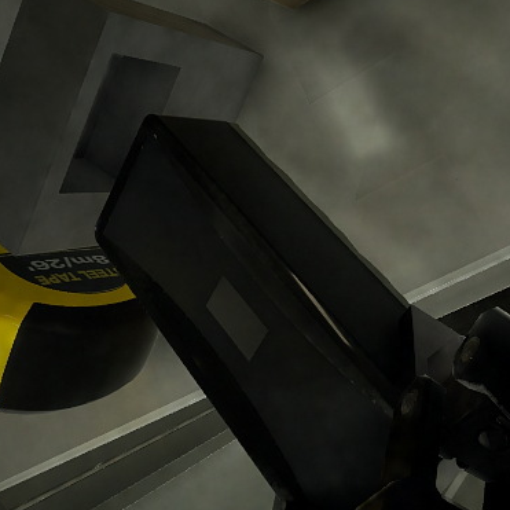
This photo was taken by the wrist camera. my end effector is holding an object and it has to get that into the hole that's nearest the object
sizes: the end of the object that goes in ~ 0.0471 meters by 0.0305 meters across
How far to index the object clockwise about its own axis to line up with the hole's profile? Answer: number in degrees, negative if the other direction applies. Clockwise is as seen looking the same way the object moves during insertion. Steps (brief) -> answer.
Across its leading end, its midline runs from [134, 229] to [189, 114]
Matched to the hole, that would run from [128, 229] to [195, 115]
So it's rolled about 6° counterclockwise
Answer: 6

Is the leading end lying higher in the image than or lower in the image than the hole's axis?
Lower

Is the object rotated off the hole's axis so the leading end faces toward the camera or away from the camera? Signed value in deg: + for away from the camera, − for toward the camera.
7

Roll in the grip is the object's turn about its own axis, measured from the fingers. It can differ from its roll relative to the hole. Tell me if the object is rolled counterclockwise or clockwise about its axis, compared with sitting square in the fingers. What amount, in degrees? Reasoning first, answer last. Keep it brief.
Across its leading end, its midline runs from [134, 229] to [189, 114]
Square in the fingers, that would run from [126, 229] to [197, 115]
So it's rolled about 8° counterclockwise
Answer: Counterclockwise, 8°

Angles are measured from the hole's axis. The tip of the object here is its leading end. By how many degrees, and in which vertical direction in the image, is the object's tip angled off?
13° up

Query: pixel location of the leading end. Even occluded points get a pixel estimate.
[160, 174]

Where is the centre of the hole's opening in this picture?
[122, 128]

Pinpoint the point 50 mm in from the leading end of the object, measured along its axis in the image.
[251, 282]

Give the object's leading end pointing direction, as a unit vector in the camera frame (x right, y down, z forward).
[-0.65, -0.61, 0.45]

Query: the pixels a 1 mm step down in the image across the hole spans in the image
3.1

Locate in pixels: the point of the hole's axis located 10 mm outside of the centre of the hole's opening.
[143, 142]

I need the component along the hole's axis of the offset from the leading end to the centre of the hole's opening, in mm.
22.9 mm

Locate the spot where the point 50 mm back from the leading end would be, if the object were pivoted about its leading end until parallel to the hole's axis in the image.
[284, 255]

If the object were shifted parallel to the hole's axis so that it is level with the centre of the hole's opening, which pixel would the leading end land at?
[110, 140]

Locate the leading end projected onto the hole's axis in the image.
[172, 160]
